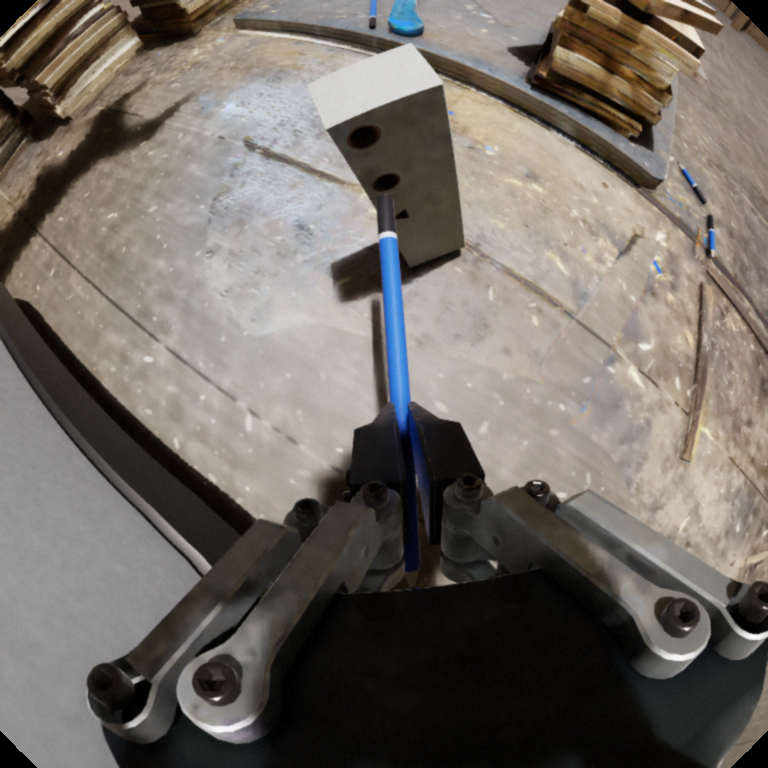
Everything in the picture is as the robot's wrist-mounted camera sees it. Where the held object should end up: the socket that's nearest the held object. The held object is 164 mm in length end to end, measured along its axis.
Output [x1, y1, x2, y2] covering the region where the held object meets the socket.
[340, 140, 460, 260]
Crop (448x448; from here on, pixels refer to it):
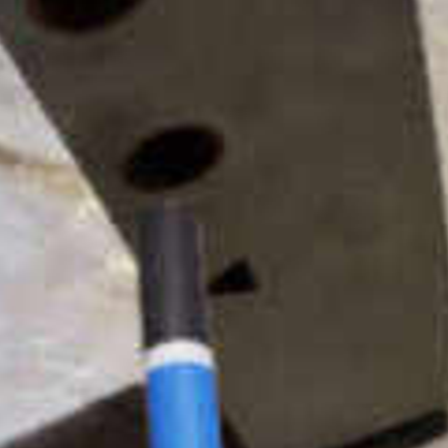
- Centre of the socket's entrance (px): (173, 159)
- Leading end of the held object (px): (165, 212)
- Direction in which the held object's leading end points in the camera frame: [-0.07, -0.99, 0.09]
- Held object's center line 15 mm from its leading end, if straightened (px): (208, 313)
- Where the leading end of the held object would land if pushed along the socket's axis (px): (150, 176)
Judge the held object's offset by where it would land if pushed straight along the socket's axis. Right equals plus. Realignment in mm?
3.3 mm
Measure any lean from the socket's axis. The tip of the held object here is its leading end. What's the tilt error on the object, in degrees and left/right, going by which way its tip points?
14.3° right
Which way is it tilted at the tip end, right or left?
right
